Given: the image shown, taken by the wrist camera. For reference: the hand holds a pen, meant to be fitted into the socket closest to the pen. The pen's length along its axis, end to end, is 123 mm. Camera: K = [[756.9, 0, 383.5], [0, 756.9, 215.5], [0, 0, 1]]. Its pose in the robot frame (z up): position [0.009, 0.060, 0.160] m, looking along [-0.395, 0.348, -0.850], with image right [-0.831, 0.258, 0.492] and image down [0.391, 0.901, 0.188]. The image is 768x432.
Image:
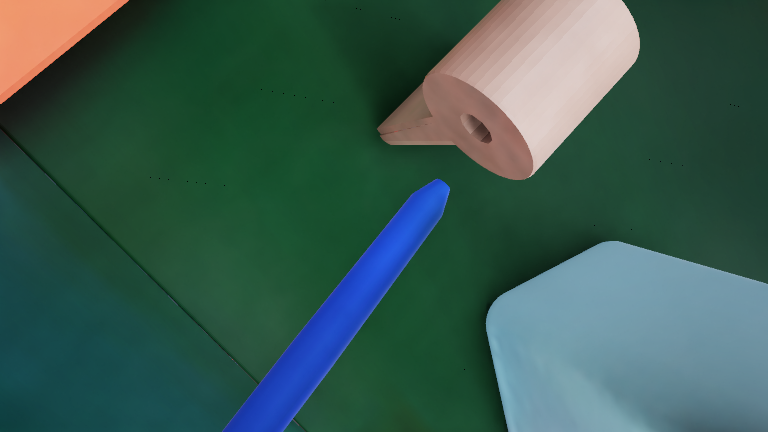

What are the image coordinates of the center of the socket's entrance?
(476, 128)
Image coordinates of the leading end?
(442, 184)
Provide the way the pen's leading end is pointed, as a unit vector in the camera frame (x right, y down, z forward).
[0.60, -0.76, 0.26]
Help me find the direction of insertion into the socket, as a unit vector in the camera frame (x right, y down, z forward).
[0.67, -0.70, 0.23]
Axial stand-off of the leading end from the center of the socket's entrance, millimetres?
13 mm
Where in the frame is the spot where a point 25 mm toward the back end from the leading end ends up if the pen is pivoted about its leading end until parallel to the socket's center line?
(345, 287)
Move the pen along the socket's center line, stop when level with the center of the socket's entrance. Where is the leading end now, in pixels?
(491, 133)
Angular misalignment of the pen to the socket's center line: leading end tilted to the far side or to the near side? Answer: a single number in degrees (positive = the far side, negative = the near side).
1.6
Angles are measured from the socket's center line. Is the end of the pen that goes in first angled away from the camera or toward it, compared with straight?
away
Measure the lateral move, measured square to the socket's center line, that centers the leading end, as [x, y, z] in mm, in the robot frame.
[0.2, -0.6, -4.1]
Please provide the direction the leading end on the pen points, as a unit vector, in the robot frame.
[-0.90, -0.44, -0.07]
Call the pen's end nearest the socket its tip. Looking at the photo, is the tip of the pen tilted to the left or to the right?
To the left.
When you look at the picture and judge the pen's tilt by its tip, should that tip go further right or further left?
The tip should go further right.
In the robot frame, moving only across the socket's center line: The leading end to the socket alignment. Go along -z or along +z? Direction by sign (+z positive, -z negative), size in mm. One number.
-4
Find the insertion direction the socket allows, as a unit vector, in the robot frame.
[-0.93, -0.38, 0.00]
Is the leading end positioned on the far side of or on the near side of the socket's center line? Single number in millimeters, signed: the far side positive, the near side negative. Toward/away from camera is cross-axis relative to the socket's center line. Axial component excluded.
-3
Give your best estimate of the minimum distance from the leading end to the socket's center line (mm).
4
